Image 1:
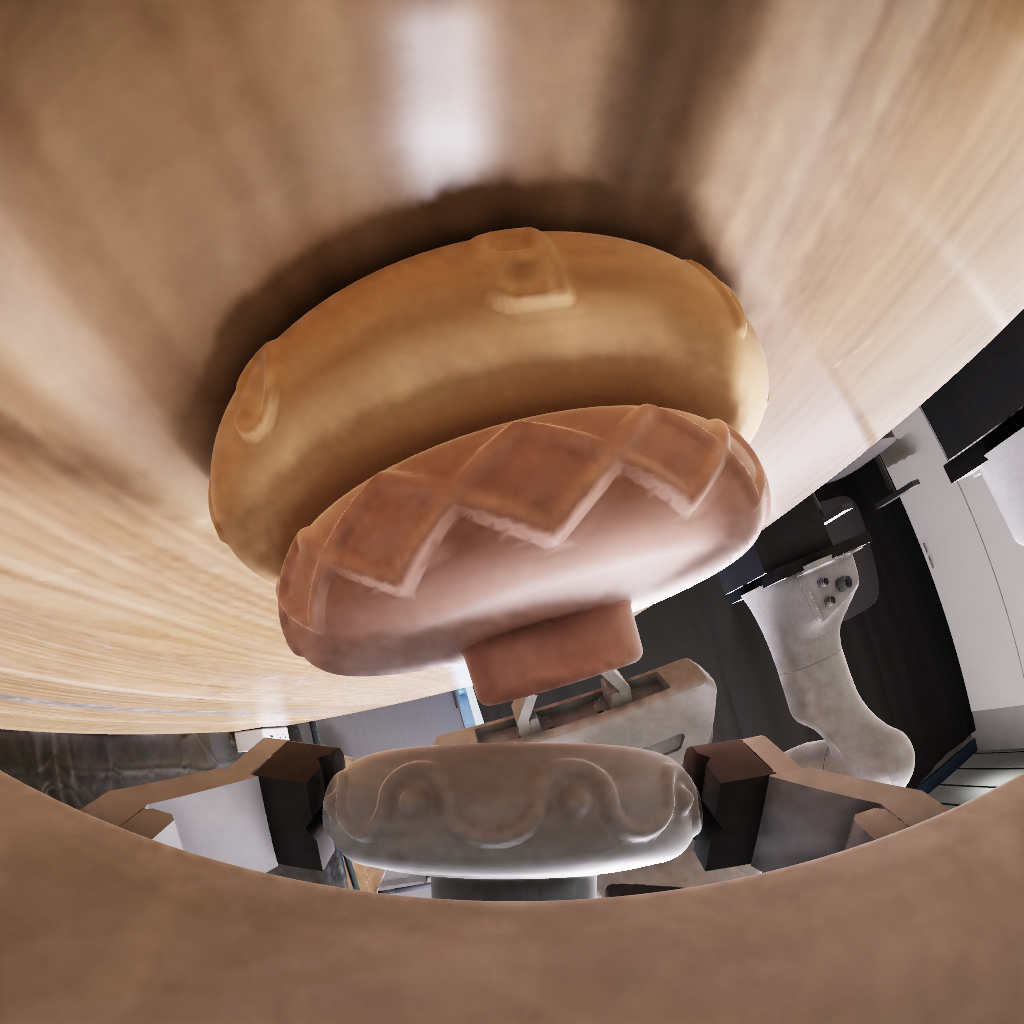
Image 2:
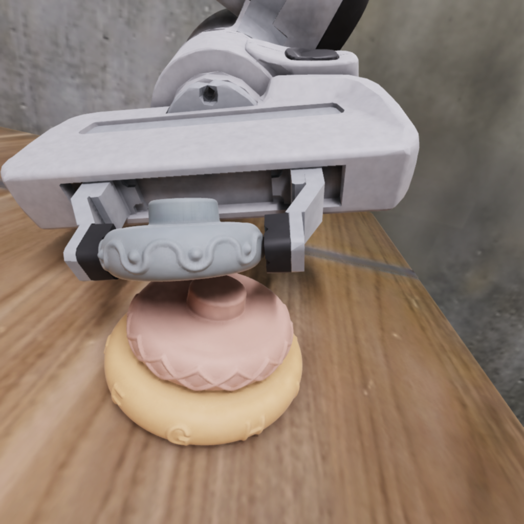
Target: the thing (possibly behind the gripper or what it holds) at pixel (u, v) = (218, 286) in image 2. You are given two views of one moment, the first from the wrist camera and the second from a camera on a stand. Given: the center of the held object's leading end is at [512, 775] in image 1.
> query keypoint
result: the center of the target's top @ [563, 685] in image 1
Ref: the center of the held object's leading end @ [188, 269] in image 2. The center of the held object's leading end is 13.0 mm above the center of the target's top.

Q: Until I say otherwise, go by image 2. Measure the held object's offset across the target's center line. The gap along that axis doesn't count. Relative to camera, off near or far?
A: Near
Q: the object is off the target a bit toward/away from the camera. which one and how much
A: toward, 10 mm
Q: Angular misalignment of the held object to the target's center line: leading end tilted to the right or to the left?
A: Right
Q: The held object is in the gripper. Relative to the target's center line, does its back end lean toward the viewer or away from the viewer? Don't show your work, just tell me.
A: Away
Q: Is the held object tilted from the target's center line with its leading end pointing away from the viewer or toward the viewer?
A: Toward
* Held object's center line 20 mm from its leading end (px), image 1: [513, 888]
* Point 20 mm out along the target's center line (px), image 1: [600, 807]
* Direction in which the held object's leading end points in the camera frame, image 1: [-0.01, -0.77, 0.64]
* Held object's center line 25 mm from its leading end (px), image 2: [183, 205]
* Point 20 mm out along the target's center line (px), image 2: [225, 247]
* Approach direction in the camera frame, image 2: [-0.20, 0.87, 0.45]
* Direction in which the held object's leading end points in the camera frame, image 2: [0.04, 0.99, 0.13]
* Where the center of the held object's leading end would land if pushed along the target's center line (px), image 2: [185, 296]
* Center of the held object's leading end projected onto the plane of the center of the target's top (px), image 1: [492, 704]
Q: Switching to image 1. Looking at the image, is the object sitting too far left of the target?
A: Yes
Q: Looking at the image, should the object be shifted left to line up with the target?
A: No
